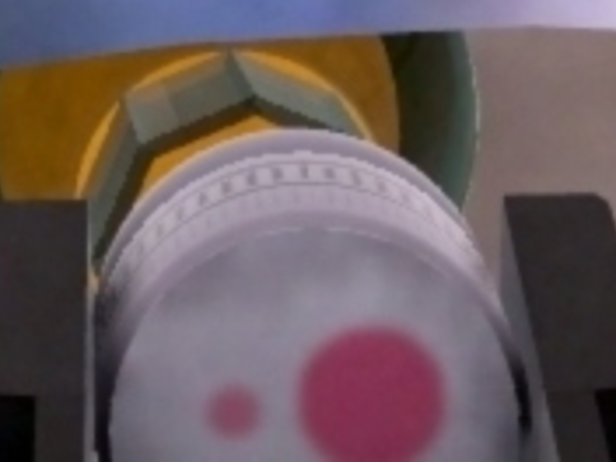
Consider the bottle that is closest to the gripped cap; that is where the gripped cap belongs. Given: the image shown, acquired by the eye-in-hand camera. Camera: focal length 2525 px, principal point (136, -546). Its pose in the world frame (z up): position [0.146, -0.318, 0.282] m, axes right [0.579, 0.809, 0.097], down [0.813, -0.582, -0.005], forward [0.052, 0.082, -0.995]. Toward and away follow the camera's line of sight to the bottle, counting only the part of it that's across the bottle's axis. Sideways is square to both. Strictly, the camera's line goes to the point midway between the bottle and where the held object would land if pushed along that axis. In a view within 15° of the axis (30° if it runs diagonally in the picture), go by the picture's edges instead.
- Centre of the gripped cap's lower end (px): (294, 329)
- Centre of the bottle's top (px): (252, 259)
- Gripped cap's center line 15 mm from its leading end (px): (310, 411)
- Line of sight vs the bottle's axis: 19°
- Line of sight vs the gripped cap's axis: 20°
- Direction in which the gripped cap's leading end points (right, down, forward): [-0.01, -0.01, 1.00]
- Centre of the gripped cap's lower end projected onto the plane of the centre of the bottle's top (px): (288, 316)
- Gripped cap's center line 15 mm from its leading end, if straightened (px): (330, 407)
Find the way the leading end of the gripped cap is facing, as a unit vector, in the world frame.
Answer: [0.04, 0.08, -1.00]
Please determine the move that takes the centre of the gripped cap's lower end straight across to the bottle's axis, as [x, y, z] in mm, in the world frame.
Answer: [-5.0, 0.3, 0.0]
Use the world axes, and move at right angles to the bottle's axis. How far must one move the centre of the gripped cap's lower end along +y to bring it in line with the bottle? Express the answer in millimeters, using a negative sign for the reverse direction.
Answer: 0
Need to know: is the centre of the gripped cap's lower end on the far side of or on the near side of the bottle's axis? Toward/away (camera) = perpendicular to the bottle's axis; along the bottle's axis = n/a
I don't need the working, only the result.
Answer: Far side
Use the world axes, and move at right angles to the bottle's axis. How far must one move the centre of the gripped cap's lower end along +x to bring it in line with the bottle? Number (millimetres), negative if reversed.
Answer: -5
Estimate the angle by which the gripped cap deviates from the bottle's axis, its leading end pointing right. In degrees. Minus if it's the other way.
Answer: 5
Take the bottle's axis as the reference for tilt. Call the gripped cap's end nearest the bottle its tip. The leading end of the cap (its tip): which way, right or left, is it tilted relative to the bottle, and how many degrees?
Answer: Right, 5°
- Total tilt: 5°
